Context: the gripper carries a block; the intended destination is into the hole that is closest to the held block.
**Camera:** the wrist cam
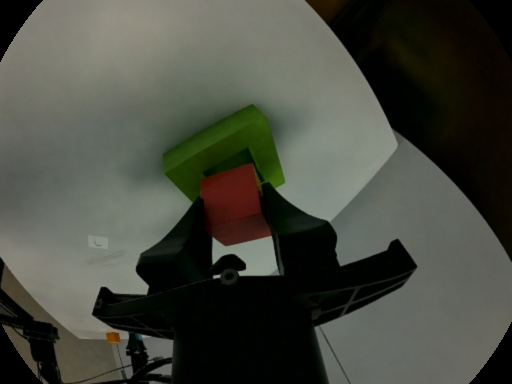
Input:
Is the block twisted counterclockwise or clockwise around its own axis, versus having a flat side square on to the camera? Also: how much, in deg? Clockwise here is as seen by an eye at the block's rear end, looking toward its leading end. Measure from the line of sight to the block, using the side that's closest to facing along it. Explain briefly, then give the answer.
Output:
Across its leading end, its midline runs from [212, 192] to [259, 178]
Square to the camera, that would run from [209, 188] to [260, 183]
So it's rolled about 17° counterclockwise
Answer: Counterclockwise, 17°
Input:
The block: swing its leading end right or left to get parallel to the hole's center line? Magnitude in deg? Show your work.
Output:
Leading end at [235, 186]
30 mm back along its center line: [238, 219]
If it were straight, that would be at [249, 214]
The difference has a component of 11.7 px left
At about 1.42 px/mm, that's 11.7 / 1.42 = 8.2 mm
Its rear end leans asin(8.2 / 30) = 16° that way, so its leading end points right
Answer: Left, 16°
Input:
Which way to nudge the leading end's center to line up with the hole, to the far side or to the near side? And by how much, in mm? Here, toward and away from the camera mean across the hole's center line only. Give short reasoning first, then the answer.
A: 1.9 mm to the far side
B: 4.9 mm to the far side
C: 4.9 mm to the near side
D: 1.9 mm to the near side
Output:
Leading end at [235, 186], hole at [234, 177]
Gap along the axis ≈ 9.7 mm
Pushed straight in, it lands at [231, 178]
Its miss has a component of 1.6 px to the near side
Scale that way ≈ 0.84 px/mm
Offset = 1.6 / 0.84 = 1.9 mm
Answer: A
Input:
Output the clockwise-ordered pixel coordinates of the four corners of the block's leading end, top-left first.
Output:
[200, 178], [252, 162], [265, 192], [222, 204]
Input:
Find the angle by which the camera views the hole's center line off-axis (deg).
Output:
46°
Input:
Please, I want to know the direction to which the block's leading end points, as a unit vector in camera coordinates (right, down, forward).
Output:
[-0.15, -0.81, 0.57]
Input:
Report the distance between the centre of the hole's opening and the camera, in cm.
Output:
16.4 cm
